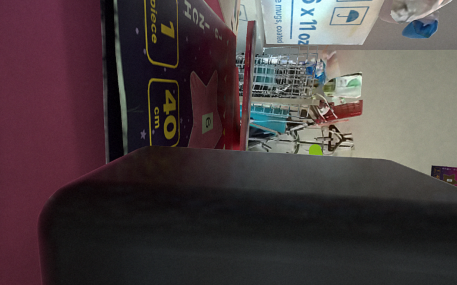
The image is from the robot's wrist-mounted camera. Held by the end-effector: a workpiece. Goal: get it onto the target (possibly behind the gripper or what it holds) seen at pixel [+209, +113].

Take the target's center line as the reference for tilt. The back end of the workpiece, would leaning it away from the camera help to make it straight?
No
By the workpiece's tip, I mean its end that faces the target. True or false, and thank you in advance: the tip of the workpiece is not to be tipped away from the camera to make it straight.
False
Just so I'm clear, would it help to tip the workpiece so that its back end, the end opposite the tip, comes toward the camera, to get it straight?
Yes
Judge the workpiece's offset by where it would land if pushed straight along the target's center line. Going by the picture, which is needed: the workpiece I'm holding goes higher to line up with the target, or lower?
higher
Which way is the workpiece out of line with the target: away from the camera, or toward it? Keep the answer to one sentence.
It is out of line away from the camera.
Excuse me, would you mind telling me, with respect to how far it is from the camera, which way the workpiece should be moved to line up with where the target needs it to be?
Nearer the camera
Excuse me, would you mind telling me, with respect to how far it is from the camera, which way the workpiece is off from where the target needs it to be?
Too far from the camera
